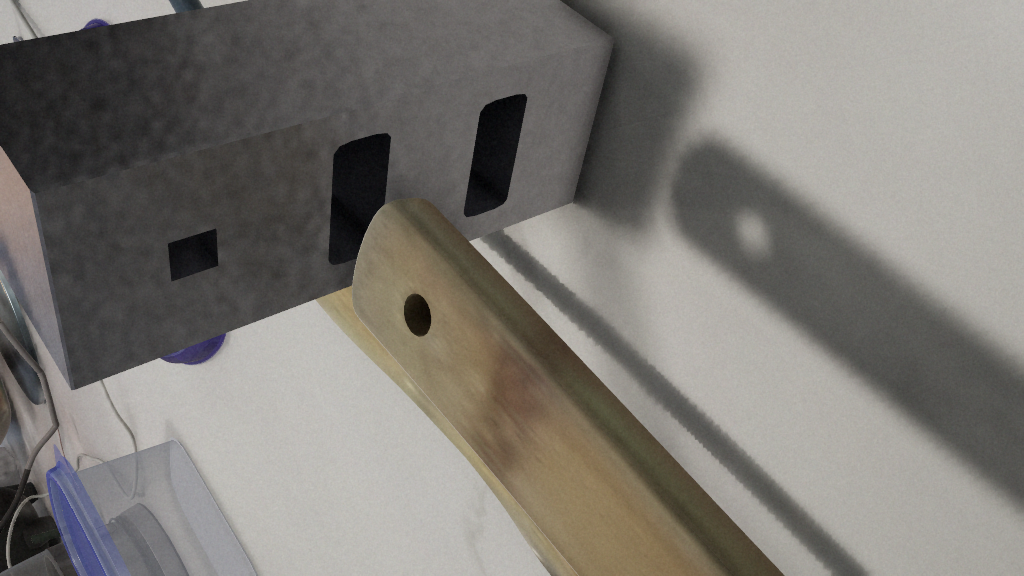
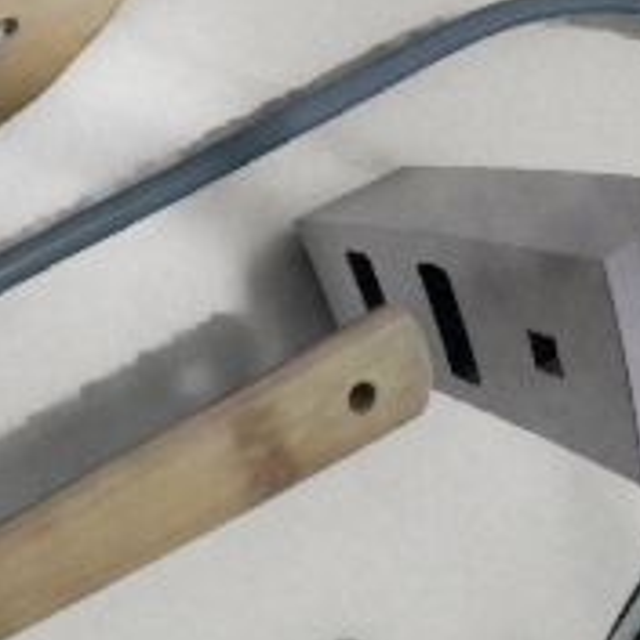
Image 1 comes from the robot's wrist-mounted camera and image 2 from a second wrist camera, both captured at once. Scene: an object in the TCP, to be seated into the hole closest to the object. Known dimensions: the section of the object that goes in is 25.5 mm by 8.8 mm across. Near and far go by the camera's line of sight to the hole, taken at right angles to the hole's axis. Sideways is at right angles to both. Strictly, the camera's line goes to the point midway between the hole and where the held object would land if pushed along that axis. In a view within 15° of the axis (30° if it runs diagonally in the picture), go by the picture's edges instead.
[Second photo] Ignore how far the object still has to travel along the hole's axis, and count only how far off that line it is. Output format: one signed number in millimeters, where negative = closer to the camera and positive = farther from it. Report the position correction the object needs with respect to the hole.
3.4

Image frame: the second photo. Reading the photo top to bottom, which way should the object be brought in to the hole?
Toward the top

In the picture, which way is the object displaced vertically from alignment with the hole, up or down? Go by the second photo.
Down

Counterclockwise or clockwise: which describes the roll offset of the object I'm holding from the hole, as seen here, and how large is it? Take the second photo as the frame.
Clockwise, 13°.
